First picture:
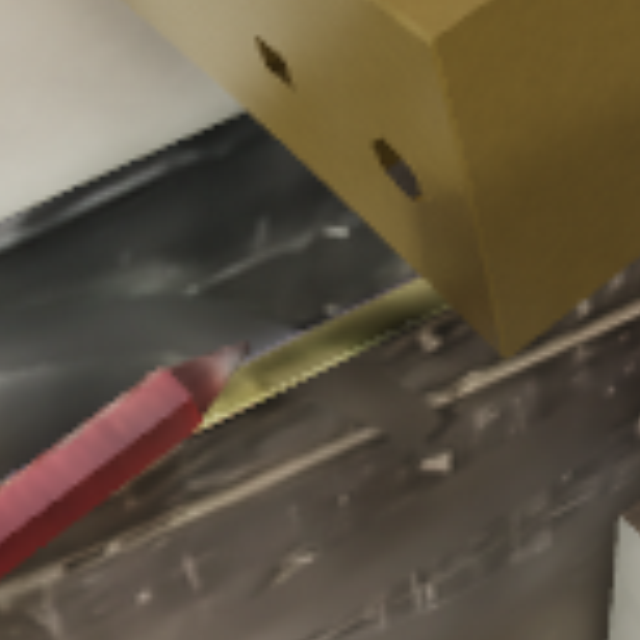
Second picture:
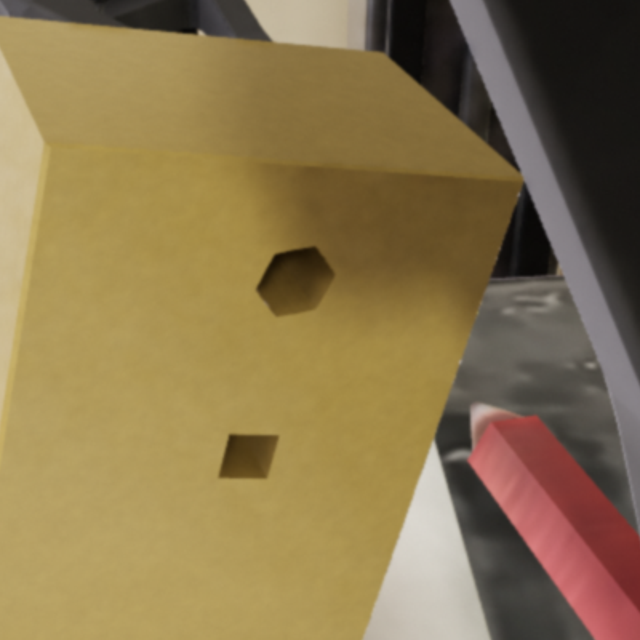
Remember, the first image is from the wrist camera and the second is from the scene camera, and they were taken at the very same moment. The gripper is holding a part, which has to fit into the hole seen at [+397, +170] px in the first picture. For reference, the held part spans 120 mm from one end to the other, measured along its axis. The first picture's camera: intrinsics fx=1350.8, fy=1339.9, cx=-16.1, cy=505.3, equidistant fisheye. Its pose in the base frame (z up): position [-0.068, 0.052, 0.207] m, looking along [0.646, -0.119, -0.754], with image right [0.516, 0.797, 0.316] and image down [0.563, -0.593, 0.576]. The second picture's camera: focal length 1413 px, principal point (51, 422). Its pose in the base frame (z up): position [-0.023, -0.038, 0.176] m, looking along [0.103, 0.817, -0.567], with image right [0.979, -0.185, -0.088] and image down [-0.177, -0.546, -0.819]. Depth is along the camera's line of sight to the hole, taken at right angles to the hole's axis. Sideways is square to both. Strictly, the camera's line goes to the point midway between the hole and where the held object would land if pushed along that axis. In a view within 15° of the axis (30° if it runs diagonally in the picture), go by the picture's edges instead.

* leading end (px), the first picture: (251, 342)
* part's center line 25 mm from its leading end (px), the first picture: (72, 477)
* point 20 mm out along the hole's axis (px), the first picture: (249, 279)
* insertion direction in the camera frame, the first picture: [0.80, -0.59, -0.12]
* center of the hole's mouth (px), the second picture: (295, 282)
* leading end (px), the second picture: (474, 404)
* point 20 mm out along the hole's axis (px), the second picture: (362, 377)
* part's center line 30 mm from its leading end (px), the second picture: (606, 573)
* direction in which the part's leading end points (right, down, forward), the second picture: [-0.08, -0.46, 0.89]
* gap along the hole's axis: 22.8 mm
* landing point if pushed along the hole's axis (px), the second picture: (386, 294)
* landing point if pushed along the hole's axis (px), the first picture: (410, 224)

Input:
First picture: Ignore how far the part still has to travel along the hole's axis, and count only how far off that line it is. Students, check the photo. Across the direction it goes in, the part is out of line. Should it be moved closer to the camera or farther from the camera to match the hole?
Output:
Closer

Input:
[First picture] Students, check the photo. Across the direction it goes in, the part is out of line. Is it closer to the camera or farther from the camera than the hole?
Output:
Farther

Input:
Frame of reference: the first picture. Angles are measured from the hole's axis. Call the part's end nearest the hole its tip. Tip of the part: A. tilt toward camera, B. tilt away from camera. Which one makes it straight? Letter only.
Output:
A

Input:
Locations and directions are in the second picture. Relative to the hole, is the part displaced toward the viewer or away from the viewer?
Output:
Away from the viewer

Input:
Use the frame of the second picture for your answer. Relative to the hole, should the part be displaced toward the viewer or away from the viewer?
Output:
Toward the viewer

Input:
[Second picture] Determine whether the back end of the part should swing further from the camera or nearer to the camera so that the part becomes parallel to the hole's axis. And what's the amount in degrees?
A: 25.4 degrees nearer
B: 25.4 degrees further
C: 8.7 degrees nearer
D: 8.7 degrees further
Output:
D

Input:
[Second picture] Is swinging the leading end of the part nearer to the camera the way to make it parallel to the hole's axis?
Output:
yes

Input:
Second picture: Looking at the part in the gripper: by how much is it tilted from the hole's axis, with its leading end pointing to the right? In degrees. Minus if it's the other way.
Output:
0.8

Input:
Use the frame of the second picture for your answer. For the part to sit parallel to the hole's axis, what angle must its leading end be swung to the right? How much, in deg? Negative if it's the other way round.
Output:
-0.8
